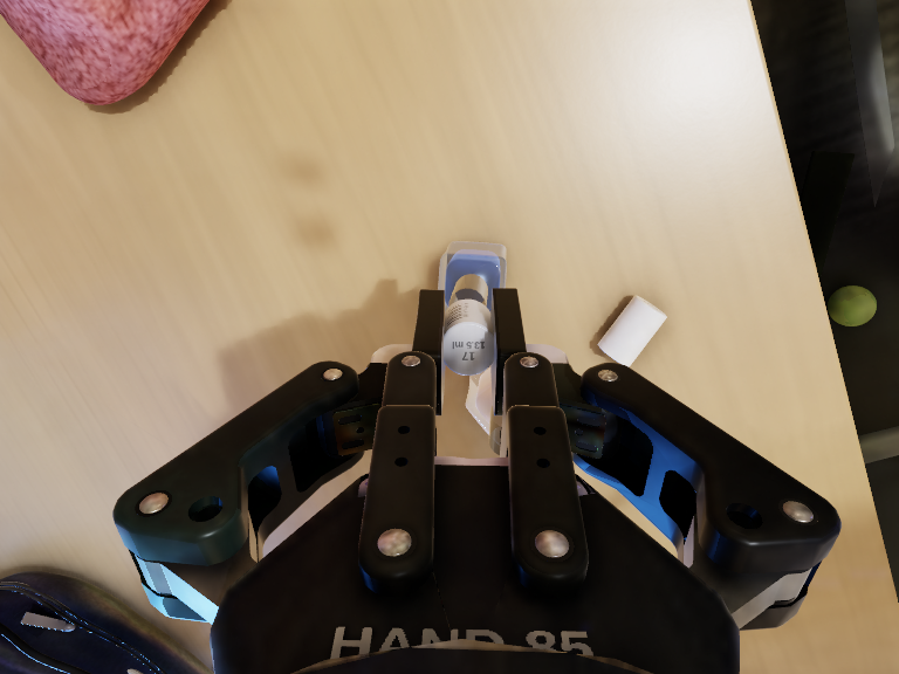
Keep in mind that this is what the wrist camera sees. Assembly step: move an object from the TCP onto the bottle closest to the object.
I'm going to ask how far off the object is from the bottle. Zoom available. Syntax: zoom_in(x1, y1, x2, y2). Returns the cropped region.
zoom_in(410, 250, 530, 370)
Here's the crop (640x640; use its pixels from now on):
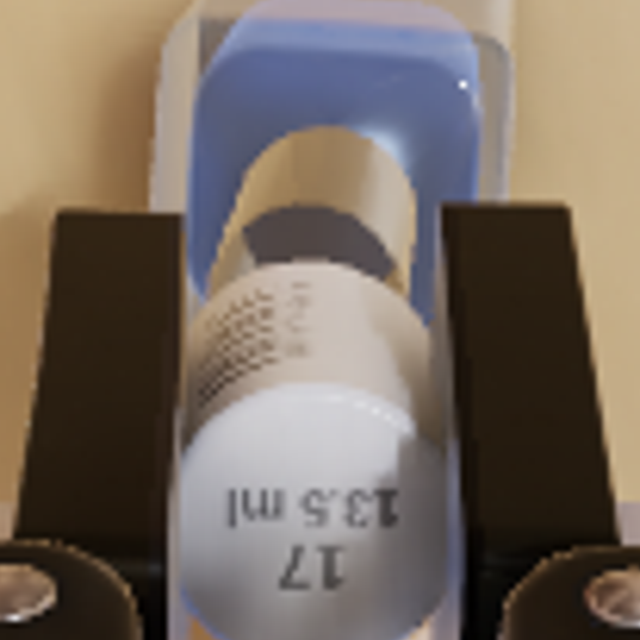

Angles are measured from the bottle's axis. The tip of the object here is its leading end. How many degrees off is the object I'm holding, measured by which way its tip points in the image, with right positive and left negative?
-4°

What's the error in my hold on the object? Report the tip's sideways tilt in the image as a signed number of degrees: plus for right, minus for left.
-4°

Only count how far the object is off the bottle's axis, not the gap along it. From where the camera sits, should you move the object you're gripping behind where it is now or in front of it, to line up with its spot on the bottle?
In front

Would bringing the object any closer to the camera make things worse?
No

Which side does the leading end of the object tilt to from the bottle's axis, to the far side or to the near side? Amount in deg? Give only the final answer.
1° to the far side
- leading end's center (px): [306, 394]
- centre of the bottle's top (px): [305, 300]
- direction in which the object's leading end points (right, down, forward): [0.02, -0.29, 0.96]
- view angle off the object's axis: 16°

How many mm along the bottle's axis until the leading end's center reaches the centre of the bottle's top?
Can't tell exactly when looking along the axis: probably 5 to 27 mm. A side view would help.
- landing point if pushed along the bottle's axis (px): [316, 346]
